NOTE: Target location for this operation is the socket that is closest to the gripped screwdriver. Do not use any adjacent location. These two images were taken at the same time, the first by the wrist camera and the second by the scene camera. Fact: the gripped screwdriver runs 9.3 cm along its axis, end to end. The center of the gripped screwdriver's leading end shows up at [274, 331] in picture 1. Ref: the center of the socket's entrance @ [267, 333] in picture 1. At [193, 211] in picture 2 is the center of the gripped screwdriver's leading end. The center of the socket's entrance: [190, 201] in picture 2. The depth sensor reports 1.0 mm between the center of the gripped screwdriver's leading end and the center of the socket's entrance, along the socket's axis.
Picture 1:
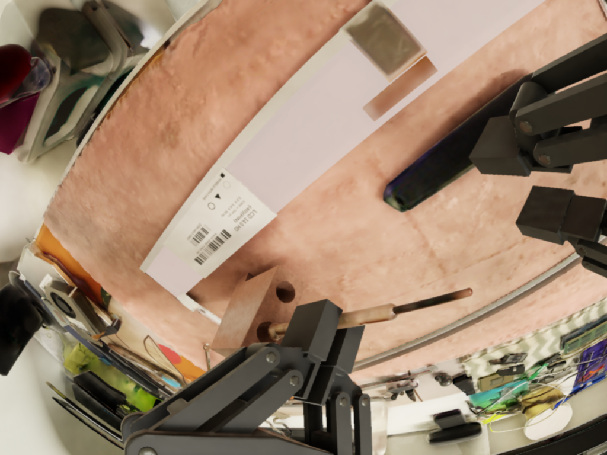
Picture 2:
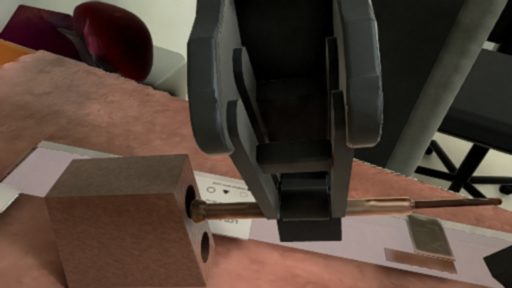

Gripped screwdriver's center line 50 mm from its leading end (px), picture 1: [350, 321]
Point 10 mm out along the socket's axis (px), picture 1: [278, 331]
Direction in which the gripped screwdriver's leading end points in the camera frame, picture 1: [-0.58, 0.35, 0.73]
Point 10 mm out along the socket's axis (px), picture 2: [220, 200]
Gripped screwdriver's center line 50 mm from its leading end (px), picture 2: [349, 205]
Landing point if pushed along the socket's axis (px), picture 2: [190, 211]
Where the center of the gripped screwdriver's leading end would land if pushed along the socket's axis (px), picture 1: [273, 331]

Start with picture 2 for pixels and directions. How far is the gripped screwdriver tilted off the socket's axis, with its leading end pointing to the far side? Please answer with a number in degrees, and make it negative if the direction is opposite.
1

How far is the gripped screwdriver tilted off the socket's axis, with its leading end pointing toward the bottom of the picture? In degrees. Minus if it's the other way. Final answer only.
0

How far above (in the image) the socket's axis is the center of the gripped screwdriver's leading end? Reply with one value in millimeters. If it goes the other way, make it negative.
-3.1

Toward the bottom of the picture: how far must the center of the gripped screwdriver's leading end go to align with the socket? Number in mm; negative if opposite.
-3.1

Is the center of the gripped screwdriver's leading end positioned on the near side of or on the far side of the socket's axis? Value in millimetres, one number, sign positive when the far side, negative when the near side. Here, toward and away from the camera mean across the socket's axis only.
-0.3

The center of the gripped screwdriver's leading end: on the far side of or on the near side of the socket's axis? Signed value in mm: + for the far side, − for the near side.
-0.3

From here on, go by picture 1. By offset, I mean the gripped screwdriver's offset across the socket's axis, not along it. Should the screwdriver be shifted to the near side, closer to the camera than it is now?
Yes

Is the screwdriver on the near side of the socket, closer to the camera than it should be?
No

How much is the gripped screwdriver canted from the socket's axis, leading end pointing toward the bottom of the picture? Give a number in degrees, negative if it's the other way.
-1

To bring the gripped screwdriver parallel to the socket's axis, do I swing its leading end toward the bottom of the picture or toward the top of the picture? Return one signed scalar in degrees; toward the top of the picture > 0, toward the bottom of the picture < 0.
-1
